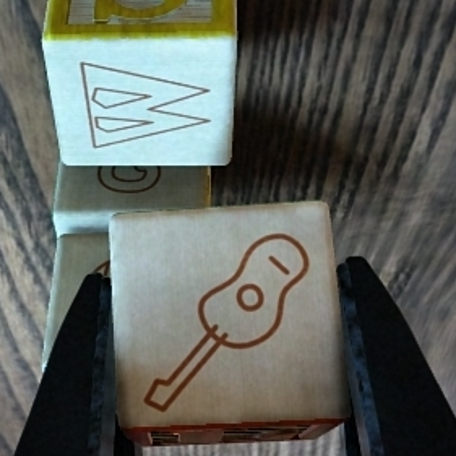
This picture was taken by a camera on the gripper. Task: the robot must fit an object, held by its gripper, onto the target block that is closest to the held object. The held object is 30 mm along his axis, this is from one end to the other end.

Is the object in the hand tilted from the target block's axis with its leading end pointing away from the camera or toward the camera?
Toward

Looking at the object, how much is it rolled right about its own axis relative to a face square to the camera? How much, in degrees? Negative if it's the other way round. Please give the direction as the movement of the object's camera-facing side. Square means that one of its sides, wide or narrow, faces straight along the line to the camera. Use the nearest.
3

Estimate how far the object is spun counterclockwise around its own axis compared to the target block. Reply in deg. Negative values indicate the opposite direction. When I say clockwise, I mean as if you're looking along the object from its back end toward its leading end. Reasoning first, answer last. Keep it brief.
Across its leading end, its midline runs from (114, 241) to (314, 228)
Matched to the target block, that would run from (114, 241) to (314, 228)
So it's rolled about 0°
Answer: 0

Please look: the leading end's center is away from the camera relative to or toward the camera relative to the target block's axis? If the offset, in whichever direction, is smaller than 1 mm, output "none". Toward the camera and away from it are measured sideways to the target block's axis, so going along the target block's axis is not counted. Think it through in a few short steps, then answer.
Leading end at (213, 235), target block at (141, 109)
Gap along the axis ≈ 23.0 mm
Pushed straight on, it lands at (214, 122)
Its miss has a component of 12.7 px away from the camera
Scale that way ≈ 4.27 px/mm
Offset = 12.7 / 4.27 = 3.0 mm
Answer: Away

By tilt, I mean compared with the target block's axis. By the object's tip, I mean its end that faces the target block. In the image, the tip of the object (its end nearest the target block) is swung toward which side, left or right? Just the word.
left

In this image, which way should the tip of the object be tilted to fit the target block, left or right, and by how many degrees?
Right, 5 degrees

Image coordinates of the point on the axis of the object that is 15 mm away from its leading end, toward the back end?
(221, 333)

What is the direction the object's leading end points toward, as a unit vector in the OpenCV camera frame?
[-0.03, -0.96, 0.28]

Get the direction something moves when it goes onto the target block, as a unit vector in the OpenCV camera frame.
[0.08, -0.81, 0.58]

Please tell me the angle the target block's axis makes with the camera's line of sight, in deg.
46

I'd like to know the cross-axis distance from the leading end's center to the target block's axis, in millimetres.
12.2
